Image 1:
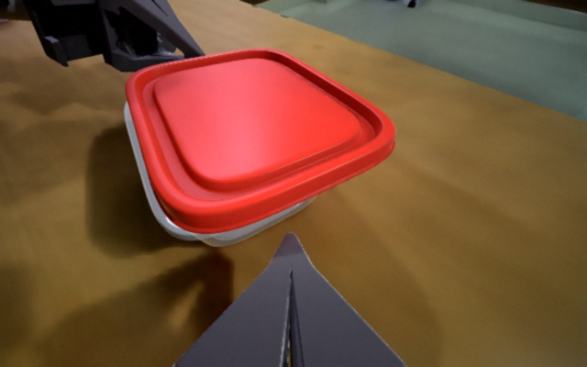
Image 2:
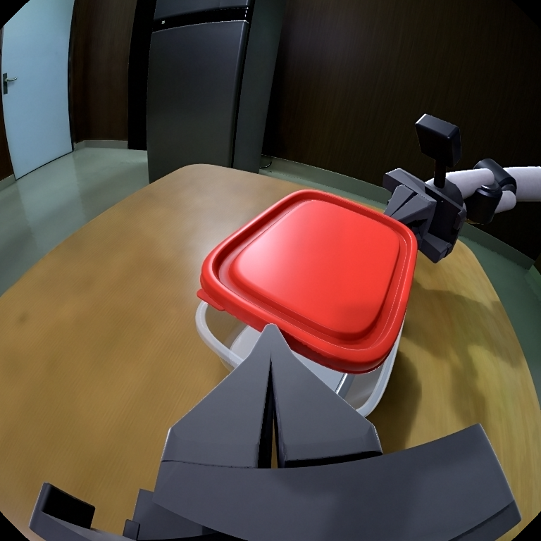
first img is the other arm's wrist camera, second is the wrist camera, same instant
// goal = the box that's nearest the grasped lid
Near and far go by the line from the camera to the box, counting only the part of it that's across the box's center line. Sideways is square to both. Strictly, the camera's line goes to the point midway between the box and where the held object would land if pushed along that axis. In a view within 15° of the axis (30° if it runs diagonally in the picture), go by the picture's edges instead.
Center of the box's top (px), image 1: x=225, y=122
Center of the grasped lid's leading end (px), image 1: x=246, y=109
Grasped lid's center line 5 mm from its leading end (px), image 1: x=245, y=101
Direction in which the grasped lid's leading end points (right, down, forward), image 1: [-0.02, 0.69, 0.72]
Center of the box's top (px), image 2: x=324, y=294
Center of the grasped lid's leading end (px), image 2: x=328, y=255
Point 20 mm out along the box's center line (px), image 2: x=334, y=271
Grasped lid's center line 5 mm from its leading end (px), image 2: x=329, y=249
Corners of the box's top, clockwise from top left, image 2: x=173, y=318, x=297, y=220, x=412, y=276, x=369, y=440
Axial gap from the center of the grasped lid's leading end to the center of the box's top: 17 mm
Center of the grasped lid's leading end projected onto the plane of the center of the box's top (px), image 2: x=321, y=274
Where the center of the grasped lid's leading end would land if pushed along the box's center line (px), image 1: x=250, y=131
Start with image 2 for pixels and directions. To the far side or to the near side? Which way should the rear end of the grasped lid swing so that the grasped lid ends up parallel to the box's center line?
Far side
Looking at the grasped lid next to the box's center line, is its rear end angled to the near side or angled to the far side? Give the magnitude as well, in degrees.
4° to the near side
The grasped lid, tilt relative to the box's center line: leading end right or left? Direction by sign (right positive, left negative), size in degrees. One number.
4
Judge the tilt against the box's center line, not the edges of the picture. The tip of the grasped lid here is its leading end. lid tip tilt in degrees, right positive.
4
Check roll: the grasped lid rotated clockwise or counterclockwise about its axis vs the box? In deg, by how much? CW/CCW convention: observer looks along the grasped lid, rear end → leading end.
0°
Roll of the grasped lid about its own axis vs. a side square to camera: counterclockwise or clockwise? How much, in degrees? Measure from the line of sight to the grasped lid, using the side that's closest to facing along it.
13° clockwise
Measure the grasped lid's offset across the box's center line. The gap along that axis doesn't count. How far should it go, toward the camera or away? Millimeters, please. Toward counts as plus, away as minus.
+19 mm
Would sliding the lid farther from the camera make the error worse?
Yes
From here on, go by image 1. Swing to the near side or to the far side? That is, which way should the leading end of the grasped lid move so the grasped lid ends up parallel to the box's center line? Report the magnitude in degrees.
6° to the far side
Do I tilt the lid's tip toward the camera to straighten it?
No.
